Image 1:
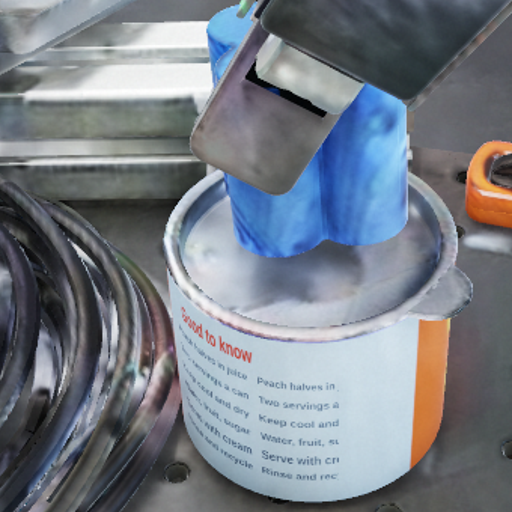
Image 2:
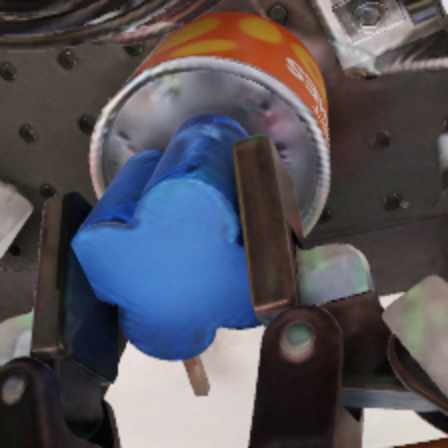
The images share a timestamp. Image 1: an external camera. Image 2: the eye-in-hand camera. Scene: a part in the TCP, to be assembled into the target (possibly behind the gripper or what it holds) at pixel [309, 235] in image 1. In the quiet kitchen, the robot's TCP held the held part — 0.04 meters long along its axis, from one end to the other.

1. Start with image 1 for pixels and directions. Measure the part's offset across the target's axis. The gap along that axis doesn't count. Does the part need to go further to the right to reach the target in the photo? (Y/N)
N
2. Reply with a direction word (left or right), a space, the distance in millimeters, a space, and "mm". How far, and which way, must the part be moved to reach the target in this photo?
left 1 mm
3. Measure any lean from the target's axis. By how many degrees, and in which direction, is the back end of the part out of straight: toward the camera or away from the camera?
3°, away from the camera
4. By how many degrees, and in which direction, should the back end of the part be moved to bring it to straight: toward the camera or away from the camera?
3°, toward the camera
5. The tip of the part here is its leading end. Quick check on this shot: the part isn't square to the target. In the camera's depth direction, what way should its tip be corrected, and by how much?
Away from the camera, 3°
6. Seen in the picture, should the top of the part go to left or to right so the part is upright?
right
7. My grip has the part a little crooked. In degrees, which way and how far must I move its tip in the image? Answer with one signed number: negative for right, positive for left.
4°
